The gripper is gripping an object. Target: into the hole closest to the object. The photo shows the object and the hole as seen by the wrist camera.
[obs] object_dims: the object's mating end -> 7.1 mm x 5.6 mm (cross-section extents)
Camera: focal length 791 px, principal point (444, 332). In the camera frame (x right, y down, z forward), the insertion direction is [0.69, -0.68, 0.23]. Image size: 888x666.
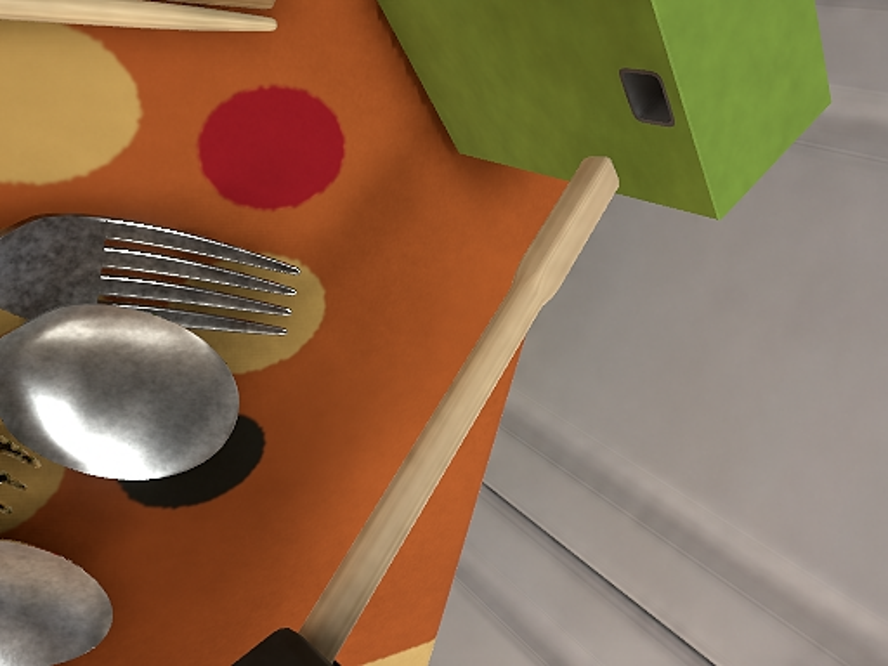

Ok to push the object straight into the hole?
Not yet. Tilt the object's tail end 11 deg up in the image and 11 deg away from the camera, pivoting on its leading end. Move the object 3.7 mm up in the image and 4.2 mm towards the camera. Then push it straight in.

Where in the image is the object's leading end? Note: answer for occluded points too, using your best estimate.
(603, 168)

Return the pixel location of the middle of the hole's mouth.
(646, 97)

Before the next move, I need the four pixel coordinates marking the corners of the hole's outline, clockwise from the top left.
(620, 71), (657, 75), (673, 123), (636, 118)

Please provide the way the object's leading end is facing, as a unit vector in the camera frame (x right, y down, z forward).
[0.49, -0.77, 0.41]

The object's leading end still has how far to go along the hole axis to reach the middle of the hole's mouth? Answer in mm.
13.5 mm

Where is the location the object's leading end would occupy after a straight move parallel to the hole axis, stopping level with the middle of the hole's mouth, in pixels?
(651, 122)

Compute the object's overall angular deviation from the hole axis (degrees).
16
